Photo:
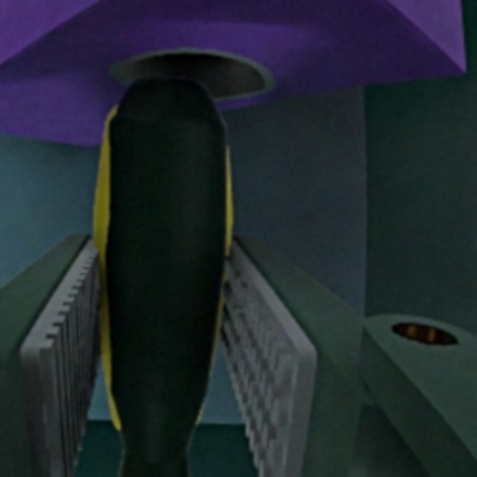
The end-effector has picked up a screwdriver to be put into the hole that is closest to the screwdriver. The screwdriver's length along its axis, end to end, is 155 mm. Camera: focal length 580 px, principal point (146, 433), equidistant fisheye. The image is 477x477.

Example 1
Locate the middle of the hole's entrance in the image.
(193, 77)

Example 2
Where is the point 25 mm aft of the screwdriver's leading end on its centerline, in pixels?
(163, 202)

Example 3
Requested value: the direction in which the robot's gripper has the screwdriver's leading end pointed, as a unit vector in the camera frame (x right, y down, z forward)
[0.03, -0.91, -0.41]

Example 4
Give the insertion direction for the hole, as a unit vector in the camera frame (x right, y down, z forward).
[0.04, -0.97, -0.26]

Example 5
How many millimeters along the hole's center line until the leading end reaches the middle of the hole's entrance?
2 mm

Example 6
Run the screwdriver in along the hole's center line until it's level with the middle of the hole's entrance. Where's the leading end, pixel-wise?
(168, 68)

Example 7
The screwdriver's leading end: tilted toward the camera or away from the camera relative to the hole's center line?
Toward

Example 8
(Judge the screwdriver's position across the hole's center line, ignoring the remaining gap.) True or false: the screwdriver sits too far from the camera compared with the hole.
False
